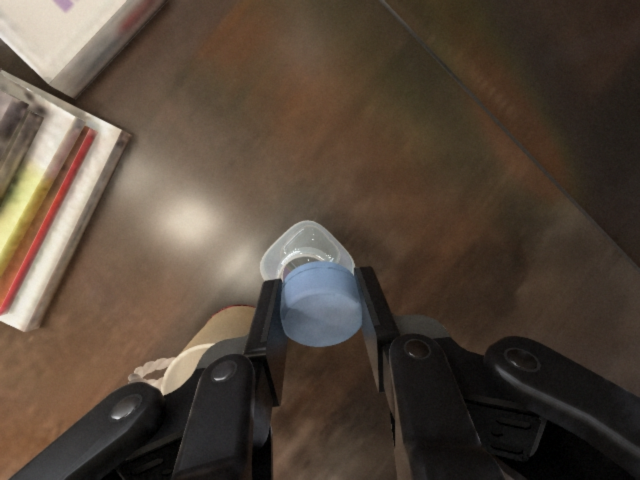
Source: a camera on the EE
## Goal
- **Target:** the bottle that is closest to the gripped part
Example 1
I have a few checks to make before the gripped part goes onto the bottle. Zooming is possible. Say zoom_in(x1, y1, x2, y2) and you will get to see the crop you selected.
zoom_in(250, 220, 400, 370)
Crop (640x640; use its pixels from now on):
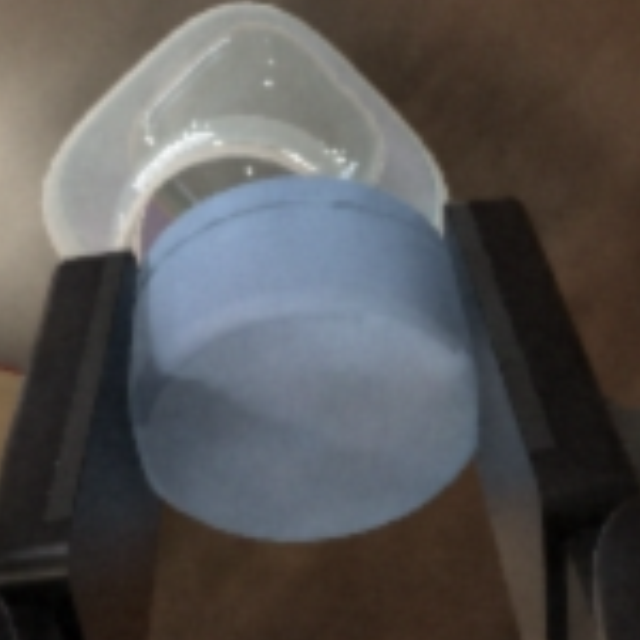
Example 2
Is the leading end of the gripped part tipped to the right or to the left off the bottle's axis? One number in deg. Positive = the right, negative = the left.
-2.7
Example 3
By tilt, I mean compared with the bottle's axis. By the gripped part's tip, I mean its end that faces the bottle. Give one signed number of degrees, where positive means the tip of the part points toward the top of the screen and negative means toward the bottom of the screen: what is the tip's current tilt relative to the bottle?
30.9
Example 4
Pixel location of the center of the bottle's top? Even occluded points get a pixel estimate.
(236, 272)
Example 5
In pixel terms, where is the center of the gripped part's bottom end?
(297, 301)
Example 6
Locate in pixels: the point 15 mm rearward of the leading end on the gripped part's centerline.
(308, 429)
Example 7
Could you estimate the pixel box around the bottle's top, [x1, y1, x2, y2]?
[114, 150, 358, 392]
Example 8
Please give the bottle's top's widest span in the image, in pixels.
248 px
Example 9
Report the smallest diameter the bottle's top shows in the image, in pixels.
242 px
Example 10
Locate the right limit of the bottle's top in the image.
(360, 271)
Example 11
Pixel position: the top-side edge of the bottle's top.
(236, 148)
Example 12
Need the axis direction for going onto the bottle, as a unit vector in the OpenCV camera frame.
[-0.02, -0.04, 1.00]
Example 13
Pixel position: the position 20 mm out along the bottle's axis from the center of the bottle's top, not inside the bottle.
(228, 318)
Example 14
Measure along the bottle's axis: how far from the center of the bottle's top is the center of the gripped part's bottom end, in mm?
Hard to tell from nearly end-on: roughly 10 to 23 mm. A side view would settle it.
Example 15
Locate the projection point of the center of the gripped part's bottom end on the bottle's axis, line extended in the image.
(230, 305)
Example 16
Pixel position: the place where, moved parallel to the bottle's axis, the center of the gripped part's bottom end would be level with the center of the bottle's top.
(294, 269)
